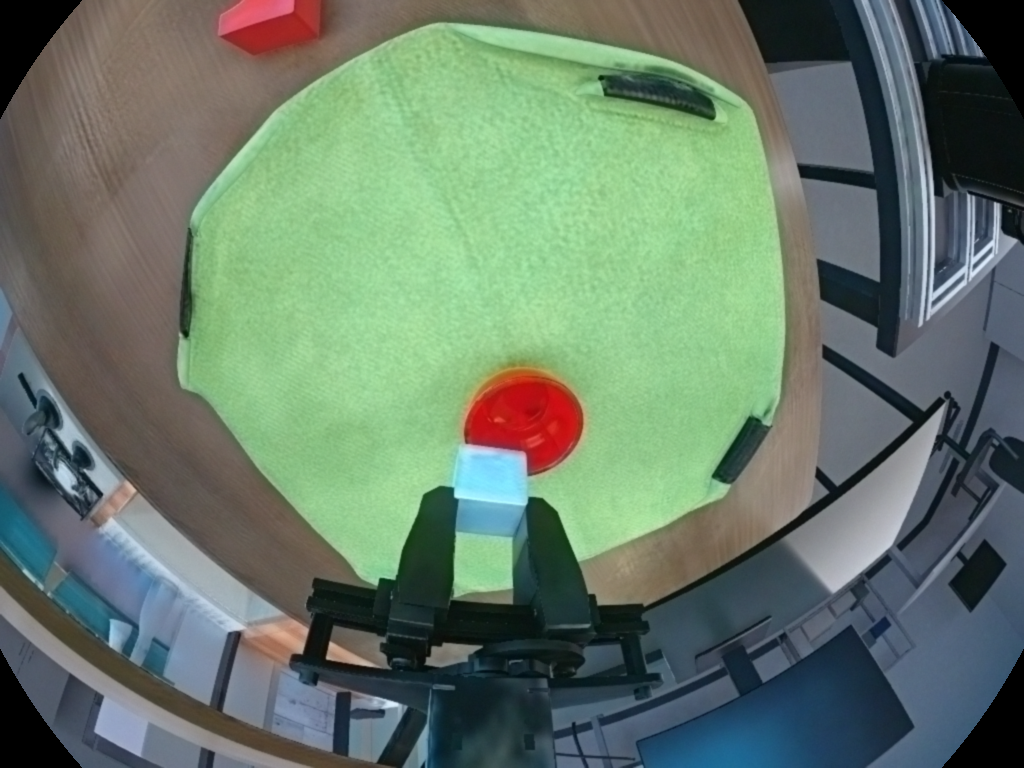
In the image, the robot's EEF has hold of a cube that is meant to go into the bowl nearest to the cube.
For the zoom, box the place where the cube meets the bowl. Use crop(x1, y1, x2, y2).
crop(290, 300, 630, 640)
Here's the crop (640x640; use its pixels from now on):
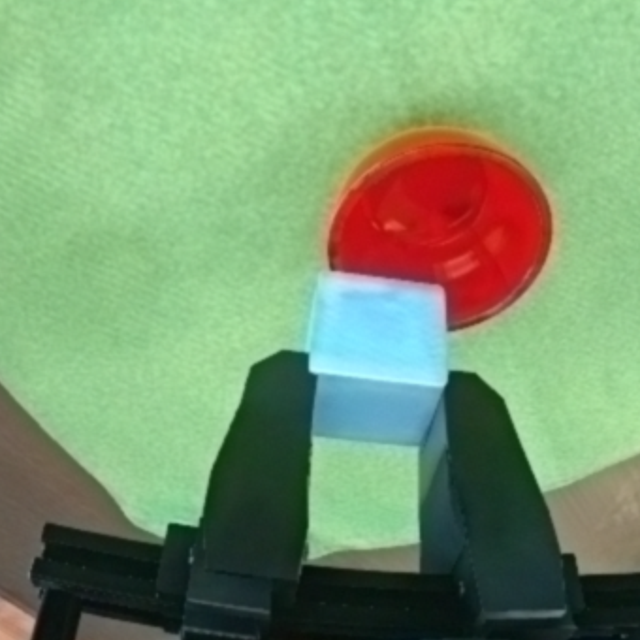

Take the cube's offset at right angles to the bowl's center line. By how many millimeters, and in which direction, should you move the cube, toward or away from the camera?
5.6 mm toward the camera

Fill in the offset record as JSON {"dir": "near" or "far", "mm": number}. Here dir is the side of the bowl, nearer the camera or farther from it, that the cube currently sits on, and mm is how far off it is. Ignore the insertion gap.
{"dir": "far", "mm": 5.6}

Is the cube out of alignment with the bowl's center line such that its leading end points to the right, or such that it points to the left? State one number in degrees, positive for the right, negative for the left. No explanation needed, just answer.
10

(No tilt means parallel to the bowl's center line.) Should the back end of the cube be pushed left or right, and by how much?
Right, 10°

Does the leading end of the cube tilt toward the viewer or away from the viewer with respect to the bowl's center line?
Toward

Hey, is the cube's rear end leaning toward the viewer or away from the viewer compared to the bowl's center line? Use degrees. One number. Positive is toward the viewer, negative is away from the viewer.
-10

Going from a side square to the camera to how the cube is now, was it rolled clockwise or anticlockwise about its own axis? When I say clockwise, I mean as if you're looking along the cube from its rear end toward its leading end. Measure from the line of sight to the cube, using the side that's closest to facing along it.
Clockwise

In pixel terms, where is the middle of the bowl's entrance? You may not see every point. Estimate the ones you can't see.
x=443, y=247

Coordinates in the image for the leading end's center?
x=372, y=312

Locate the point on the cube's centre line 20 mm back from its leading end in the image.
x=369, y=397

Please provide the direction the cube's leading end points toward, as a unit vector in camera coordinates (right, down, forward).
[-0.01, -0.64, 0.77]

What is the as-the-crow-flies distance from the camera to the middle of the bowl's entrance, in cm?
15.4 cm

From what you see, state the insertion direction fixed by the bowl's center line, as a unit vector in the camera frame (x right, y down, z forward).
[-0.15, -0.47, 0.87]

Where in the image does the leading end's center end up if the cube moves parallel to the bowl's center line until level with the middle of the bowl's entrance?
x=368, y=286
